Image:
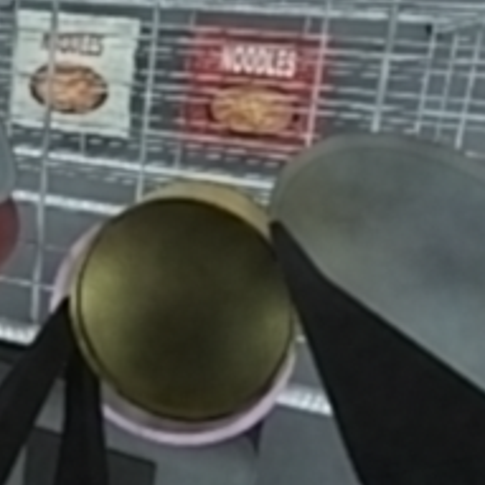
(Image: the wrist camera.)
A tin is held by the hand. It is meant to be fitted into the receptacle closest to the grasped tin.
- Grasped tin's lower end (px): (197, 267)
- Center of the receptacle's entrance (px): (166, 326)
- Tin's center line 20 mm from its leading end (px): (189, 286)
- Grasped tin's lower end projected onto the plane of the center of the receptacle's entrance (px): (200, 257)
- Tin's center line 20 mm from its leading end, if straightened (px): (189, 291)
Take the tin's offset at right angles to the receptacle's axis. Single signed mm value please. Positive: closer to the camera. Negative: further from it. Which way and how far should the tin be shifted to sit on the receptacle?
-30.9
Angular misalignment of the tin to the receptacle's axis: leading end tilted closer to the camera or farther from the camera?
Farther
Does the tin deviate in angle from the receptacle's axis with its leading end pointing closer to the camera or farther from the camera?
Farther
